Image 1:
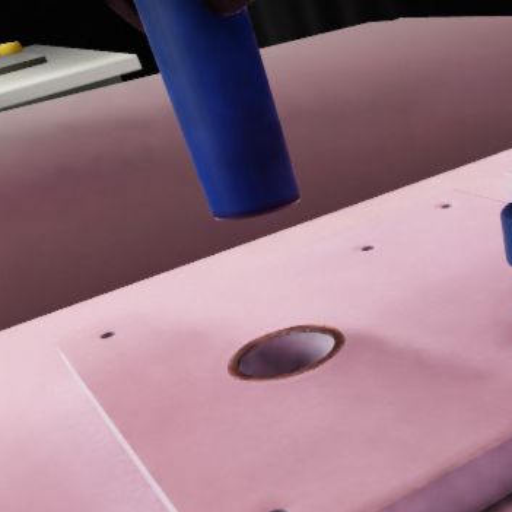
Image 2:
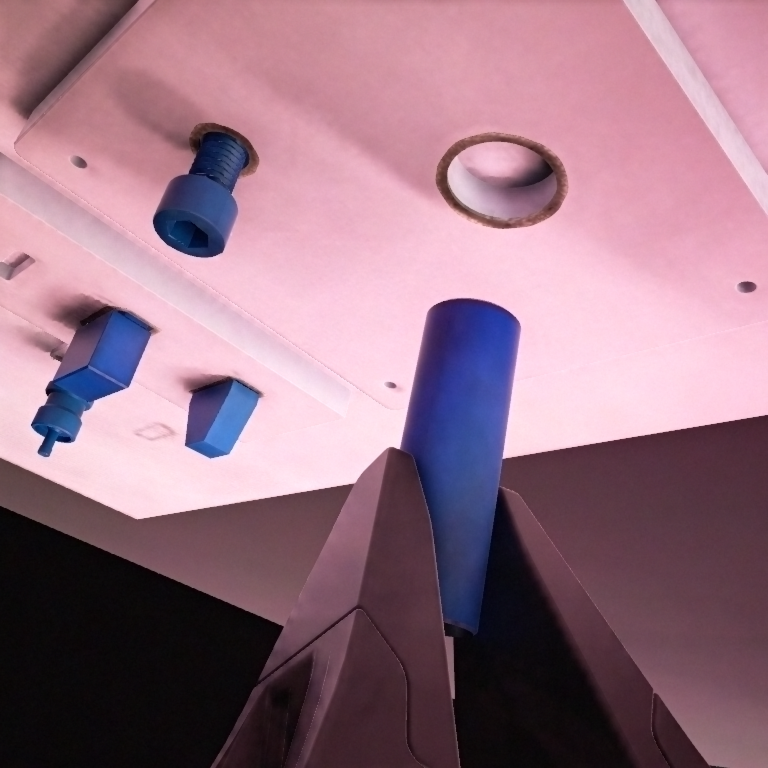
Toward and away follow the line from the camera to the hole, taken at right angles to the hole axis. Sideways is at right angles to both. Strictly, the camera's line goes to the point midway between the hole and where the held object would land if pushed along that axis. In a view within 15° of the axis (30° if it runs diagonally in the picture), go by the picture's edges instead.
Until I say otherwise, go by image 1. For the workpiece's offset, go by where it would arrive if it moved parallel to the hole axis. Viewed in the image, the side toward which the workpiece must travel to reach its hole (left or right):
Left

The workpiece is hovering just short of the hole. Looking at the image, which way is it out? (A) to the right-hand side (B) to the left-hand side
A

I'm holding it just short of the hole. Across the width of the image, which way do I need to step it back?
To the left.

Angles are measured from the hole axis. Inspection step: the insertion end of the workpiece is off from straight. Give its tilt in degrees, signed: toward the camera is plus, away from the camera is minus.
4°

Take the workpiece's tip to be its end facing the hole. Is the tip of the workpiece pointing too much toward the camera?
Yes

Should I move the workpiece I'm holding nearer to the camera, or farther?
I should move it nearer.

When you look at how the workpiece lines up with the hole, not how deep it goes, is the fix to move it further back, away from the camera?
No
